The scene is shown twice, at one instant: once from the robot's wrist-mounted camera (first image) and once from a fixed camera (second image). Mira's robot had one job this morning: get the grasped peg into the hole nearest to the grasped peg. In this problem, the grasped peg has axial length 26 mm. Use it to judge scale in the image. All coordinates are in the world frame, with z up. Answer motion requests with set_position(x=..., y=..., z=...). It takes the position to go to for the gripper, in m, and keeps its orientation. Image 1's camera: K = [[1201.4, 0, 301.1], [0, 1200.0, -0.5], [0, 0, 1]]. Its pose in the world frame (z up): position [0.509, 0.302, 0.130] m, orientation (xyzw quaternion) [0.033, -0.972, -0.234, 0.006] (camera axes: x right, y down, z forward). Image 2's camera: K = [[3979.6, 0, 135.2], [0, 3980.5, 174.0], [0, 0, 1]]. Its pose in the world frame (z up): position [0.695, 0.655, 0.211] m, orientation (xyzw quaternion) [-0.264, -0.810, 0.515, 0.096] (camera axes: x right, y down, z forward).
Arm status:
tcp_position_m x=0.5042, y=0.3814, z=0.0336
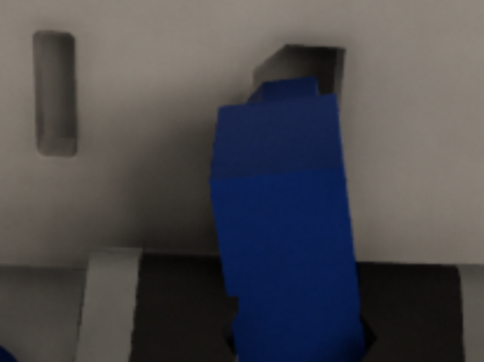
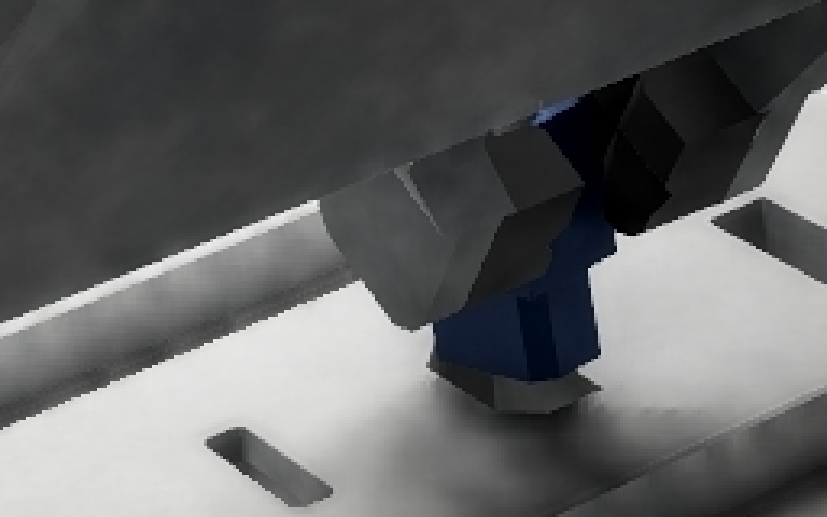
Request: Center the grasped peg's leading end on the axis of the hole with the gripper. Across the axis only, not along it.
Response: set_position(x=0.5038, y=0.3792, z=0.0336)

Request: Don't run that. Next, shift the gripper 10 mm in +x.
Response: set_position(x=0.5142, y=0.3814, z=0.0336)
